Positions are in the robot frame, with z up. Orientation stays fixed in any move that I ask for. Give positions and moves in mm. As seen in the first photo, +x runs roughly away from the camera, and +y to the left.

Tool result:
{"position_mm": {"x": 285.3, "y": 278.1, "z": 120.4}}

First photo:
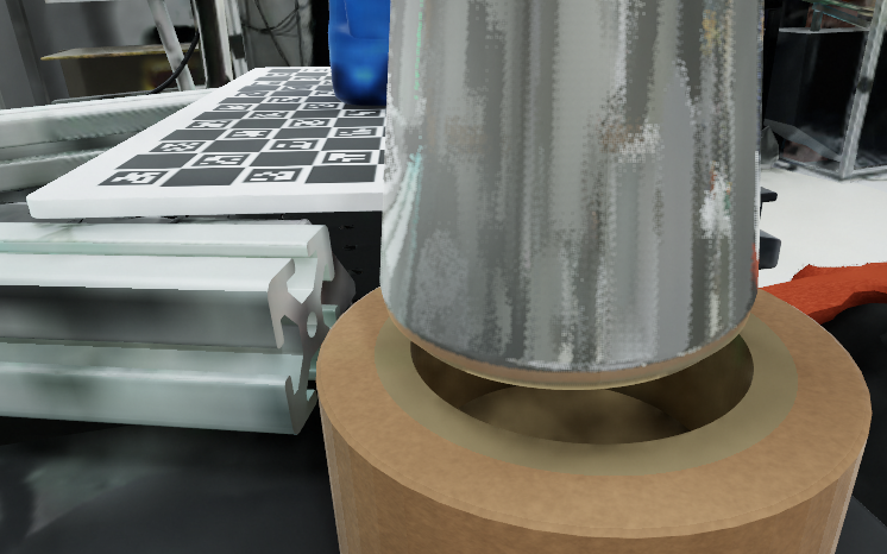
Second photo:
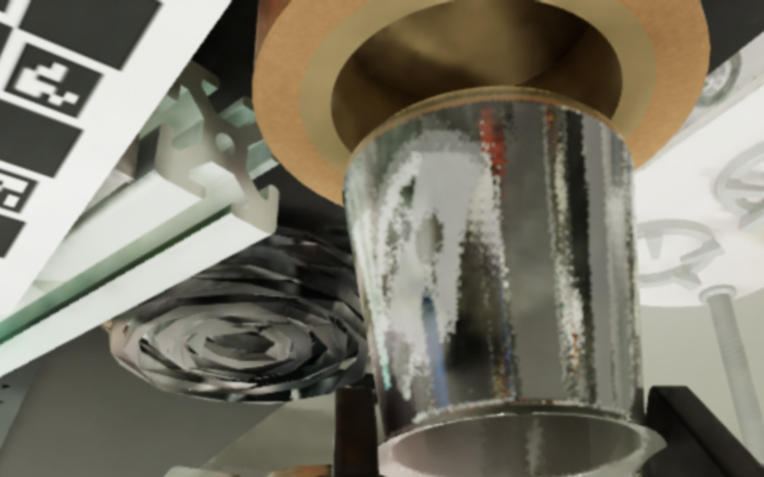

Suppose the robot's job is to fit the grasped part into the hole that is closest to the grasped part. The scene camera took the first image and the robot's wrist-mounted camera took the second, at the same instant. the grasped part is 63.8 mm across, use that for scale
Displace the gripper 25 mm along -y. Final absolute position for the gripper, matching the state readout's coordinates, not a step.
{"x": 285.3, "y": 253.1, "z": 120.4}
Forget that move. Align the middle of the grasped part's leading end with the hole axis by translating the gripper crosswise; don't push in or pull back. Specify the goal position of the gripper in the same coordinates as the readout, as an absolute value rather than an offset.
{"x": 291.4, "y": 274.1, "z": 120.4}
